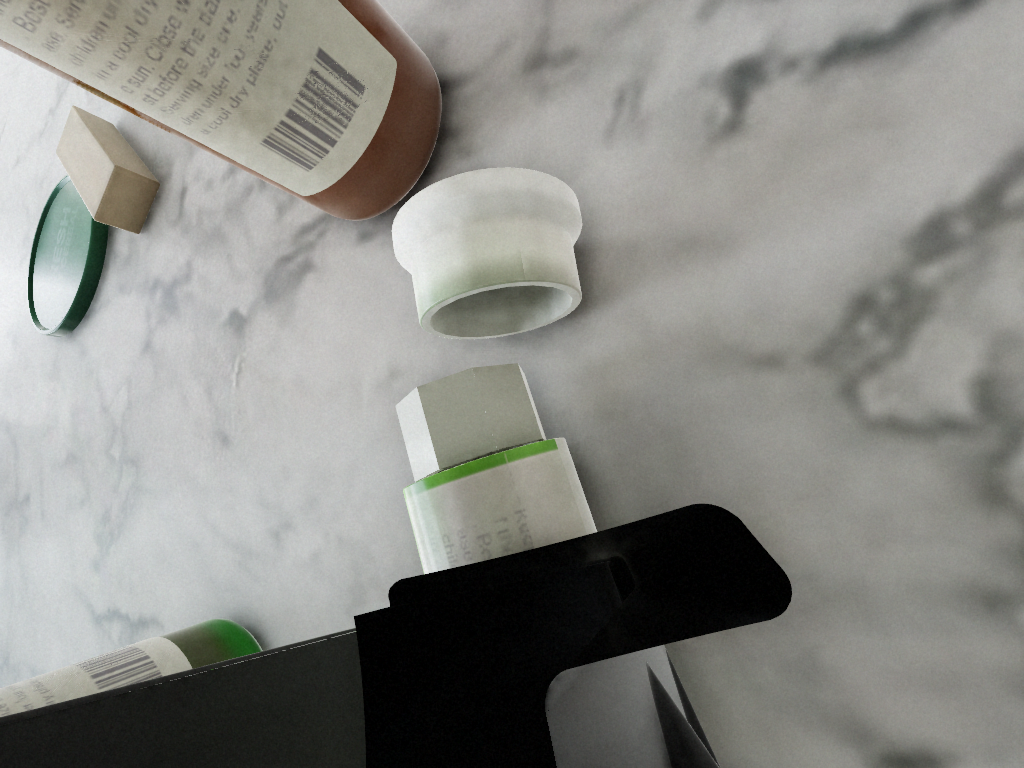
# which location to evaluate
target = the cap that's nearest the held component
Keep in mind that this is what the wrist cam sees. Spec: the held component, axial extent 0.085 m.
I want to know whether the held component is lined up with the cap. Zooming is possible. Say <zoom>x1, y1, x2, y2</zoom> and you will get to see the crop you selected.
<zoom>190, 210, 670, 690</zoom>
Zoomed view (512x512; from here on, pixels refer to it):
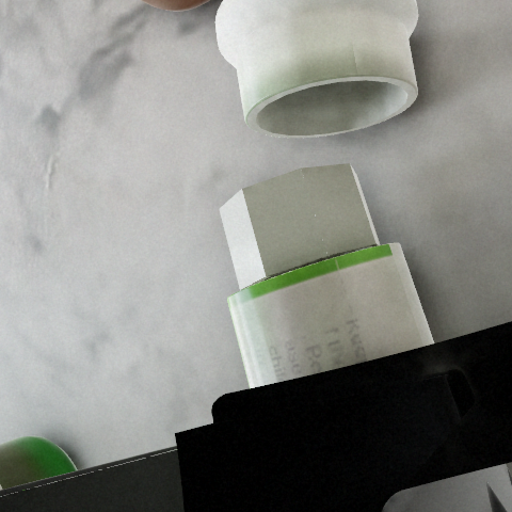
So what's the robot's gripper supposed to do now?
Tilt the held component's tail end 8° to the left and 4° away from the viewer, pivoting on its leading end. Move the held component 8.9 mm to the right and 3.0 mm toward the viewer. Then push it straight in.
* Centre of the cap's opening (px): (332, 111)
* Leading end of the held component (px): (290, 190)
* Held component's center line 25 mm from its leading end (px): (335, 339)
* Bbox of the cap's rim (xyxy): [256, 81, 407, 135]
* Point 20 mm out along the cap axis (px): (352, 230)
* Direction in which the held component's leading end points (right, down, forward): [-0.30, -0.93, 0.22]
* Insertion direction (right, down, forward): [-0.17, -0.97, 0.16]
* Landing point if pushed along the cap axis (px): (281, 125)
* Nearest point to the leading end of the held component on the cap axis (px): (344, 179)
